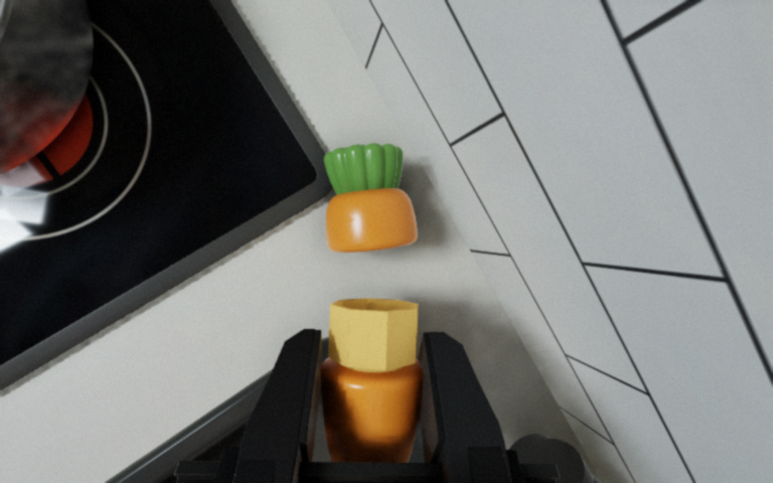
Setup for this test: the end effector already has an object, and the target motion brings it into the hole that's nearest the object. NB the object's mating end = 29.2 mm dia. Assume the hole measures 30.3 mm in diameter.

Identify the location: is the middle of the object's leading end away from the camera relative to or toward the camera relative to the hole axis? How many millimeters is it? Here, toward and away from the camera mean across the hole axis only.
Can't tell exactly from this view: somewhere between 32.0 mm toward and 11.0 mm toward. A closer look or another angle would help.
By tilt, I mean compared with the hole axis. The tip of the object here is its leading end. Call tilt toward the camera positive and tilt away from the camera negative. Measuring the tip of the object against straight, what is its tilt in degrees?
-5°
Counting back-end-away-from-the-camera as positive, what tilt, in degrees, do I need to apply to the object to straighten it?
5 degrees
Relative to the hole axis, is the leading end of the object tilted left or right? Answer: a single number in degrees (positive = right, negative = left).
+9
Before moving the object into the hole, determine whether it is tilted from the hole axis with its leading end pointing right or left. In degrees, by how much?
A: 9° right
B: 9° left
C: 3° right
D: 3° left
A
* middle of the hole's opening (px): (373, 246)
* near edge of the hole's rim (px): (374, 250)
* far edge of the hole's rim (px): (372, 244)
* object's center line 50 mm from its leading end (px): (370, 449)
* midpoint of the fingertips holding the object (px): (373, 359)
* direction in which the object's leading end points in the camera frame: [0.04, -1.00, 0.03]
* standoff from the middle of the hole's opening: 18.0 mm
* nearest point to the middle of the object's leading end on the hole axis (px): (378, 290)
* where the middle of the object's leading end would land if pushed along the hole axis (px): (369, 252)
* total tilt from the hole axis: 10°
